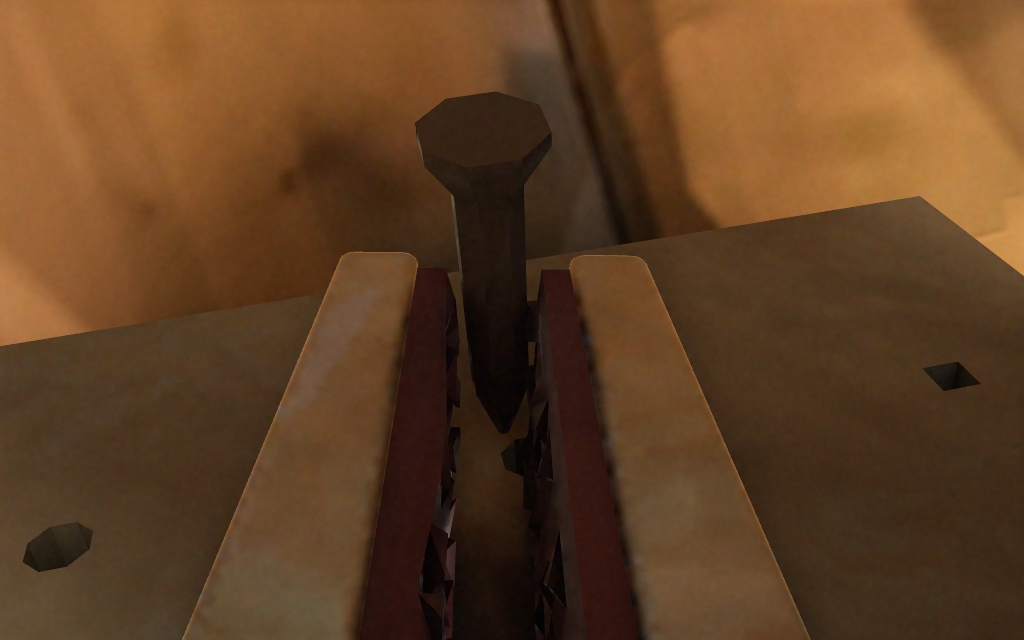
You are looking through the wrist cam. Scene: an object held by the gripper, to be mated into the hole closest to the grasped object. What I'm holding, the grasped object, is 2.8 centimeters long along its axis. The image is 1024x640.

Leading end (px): (503, 429)
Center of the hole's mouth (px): (532, 455)
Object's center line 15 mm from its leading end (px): (493, 286)
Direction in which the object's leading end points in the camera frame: [0.04, 0.73, 0.68]
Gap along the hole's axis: 3.6 mm
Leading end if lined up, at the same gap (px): (529, 421)
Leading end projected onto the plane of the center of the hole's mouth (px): (507, 463)
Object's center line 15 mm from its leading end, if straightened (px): (488, 263)
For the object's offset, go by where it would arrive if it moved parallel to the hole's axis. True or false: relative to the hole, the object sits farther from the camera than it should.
False
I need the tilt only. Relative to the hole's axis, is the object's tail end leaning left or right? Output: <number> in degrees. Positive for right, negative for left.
1.0
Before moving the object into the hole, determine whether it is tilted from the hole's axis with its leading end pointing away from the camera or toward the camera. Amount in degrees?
10.4° away
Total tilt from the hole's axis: 10.5°
